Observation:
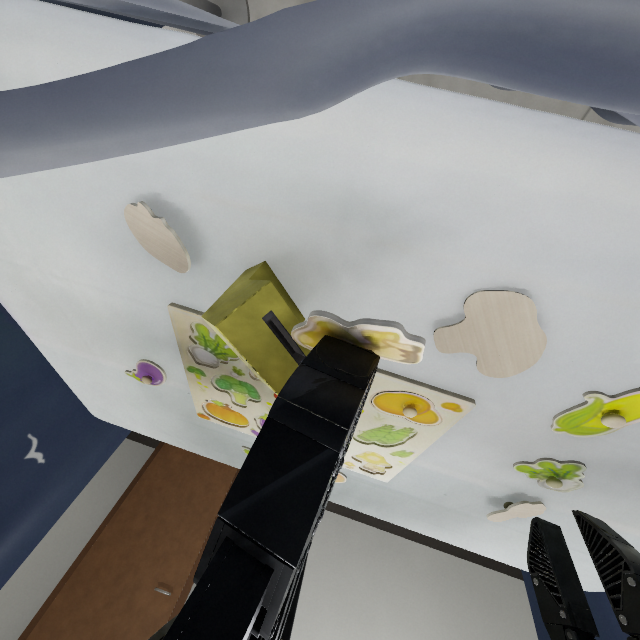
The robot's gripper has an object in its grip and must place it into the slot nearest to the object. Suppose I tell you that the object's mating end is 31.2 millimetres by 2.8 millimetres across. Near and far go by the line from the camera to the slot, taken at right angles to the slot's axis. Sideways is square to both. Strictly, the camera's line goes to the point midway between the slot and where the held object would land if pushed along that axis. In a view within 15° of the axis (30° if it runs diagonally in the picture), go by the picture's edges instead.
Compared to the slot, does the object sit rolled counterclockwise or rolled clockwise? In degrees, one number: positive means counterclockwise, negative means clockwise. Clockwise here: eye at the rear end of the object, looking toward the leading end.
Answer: 17

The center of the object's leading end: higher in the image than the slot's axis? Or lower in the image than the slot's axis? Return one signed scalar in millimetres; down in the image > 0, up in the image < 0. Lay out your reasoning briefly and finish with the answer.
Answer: Leading end at (298, 341), slot at (287, 340)
Gap along the axis ≈ 13.5 mm
Pushed straight in, it lands at (287, 336)
Its miss has a component of 3.7 px up in the image
Scale that way ≈ 1.71 px/mm
Offset = 3.7 / 1.71 = 2.2 mm
=> -2.2

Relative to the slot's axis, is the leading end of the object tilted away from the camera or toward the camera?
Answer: Toward

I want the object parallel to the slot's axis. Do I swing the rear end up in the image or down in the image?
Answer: Down

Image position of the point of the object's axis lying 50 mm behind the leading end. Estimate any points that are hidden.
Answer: (382, 341)

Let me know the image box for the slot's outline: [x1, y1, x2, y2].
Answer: [266, 315, 305, 363]

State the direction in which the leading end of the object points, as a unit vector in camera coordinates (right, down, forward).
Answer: [-0.76, 0.05, 0.65]
